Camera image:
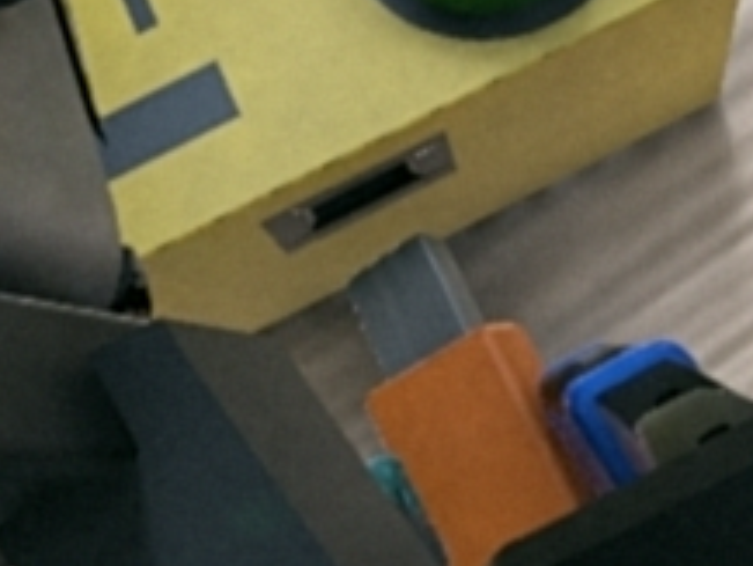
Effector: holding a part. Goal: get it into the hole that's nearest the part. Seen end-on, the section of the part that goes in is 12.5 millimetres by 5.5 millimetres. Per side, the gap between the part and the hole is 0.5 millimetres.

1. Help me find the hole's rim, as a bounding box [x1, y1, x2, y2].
[301, 157, 421, 231]
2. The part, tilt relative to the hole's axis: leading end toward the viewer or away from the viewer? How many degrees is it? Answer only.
1.7 deg toward
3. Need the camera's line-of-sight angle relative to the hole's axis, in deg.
70.2
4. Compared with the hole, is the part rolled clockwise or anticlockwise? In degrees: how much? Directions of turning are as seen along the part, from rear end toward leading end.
26.5 deg anticlockwise
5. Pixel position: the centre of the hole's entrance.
[362, 195]
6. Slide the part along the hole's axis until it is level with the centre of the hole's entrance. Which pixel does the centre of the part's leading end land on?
[366, 206]
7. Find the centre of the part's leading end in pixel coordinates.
[390, 255]
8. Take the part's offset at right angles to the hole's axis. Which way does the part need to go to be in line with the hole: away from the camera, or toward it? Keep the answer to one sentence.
It needs to go toward the camera.
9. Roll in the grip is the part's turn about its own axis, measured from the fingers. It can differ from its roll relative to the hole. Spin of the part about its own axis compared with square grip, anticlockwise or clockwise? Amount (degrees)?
14.2 deg anticlockwise
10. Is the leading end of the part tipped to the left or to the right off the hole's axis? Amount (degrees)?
0.8 deg right
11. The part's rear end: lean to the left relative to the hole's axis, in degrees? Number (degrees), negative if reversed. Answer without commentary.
+0.8
